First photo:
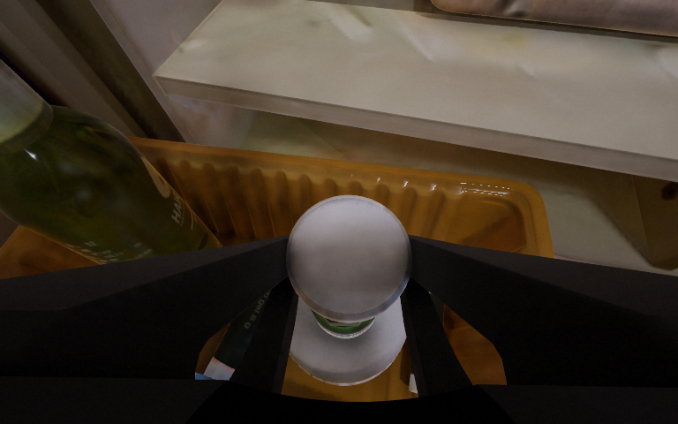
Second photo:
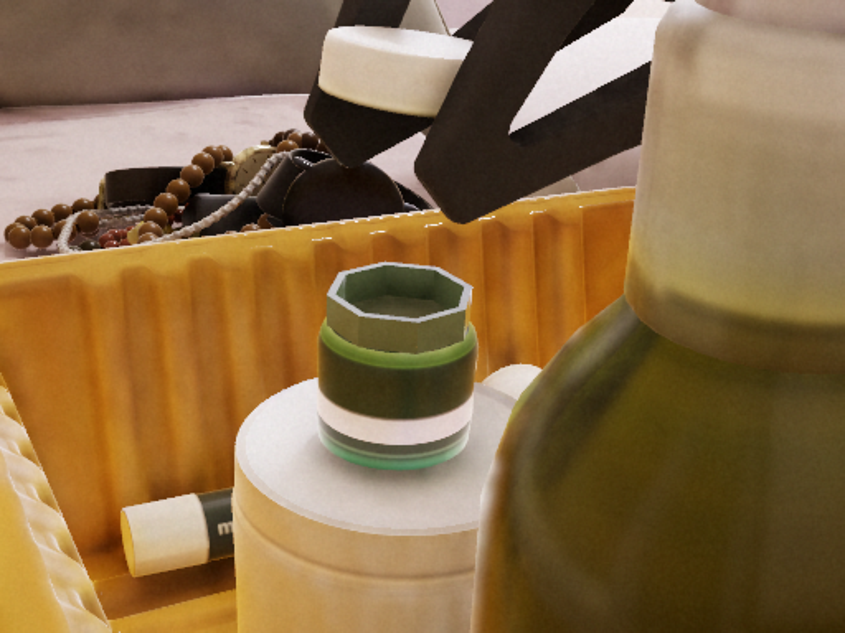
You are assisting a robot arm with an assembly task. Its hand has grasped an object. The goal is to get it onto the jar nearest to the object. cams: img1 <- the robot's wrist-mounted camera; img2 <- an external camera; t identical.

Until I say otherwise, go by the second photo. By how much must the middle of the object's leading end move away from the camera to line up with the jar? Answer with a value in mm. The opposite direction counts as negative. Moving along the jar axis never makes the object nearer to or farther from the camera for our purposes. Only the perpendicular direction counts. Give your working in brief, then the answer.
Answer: The second photo: bottom at [412, 98], jar at [401, 289]
The first photo: bottom at [348, 260], jar at [344, 288]
Let g be the gap along the axis, d the offset away from the second photo's camera, and s the offset to the right in the second photo
s ≈ 0.7 mm
In the second photo it looks 32.4 mm out along the axis: 0.91 g + 0.41 d = 32.4
In the first photo it looks 1.7 mm across the axis (right is positive): 0.76 d - 0.65 s = 1.7
Solving: g = 34.3 mm, d = 2.8 mm
Final answer: -2.8
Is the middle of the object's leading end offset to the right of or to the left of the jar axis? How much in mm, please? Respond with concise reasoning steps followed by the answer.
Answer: Bottom at [412, 98], jar at [401, 289]
Gap along the axis ≈ 34.2 mm
Pushed straight on, it lands at [405, 283]
Its miss has a component of 4.1 px to the right
Scale that way ≈ 5.55 px/mm
Offset = 4.1 / 5.55 = 0.7 mm
Final answer: right, 0.7 mm
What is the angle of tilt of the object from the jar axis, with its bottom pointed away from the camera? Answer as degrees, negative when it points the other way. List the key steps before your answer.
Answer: Bottom at [412, 98]
10 mm back along its center line: [419, 39]
If it were straight, that would be at [414, 39]
The difference has a component of 1.1 px further from the camera
At about 1.37 px/mm, that's 1.1 / 1.37 = 0.8 mm
Its tail end leans asin(0.8 / 10) = 5° that way, so its bottom points nearer to the camera
Final answer: -5
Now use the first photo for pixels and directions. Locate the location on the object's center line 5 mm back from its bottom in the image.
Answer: [348, 255]
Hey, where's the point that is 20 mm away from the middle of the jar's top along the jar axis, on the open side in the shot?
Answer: [342, 270]
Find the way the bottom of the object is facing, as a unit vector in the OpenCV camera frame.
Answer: [0.03, 0.40, 0.92]
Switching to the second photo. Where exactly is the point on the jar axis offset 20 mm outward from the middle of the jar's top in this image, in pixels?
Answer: [404, 183]
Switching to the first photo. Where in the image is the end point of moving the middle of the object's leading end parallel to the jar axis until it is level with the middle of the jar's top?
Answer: [349, 294]
